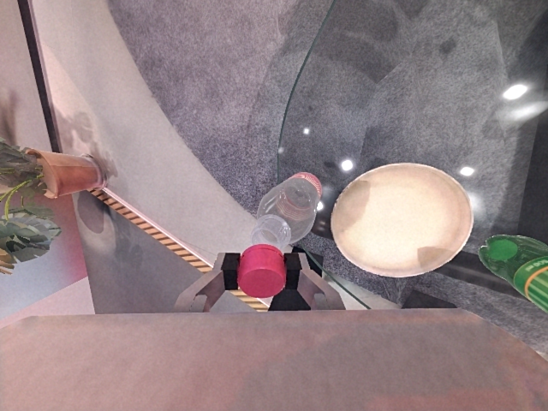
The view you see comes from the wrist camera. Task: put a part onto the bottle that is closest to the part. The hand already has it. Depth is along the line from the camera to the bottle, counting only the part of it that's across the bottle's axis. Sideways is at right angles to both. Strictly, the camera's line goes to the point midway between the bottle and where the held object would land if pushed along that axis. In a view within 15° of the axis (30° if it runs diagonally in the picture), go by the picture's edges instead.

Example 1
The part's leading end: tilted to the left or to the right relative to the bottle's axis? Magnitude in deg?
left, 23°

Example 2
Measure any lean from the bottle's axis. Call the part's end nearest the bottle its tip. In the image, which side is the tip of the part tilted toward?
Left

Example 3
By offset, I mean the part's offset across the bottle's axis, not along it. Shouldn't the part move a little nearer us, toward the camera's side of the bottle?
Yes

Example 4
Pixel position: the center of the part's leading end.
(262, 260)

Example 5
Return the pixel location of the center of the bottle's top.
(264, 242)

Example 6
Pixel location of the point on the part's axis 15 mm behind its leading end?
(262, 278)

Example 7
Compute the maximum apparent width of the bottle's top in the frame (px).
34 px

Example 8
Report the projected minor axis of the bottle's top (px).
28 px

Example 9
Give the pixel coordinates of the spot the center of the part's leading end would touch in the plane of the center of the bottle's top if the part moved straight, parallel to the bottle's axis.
(267, 252)
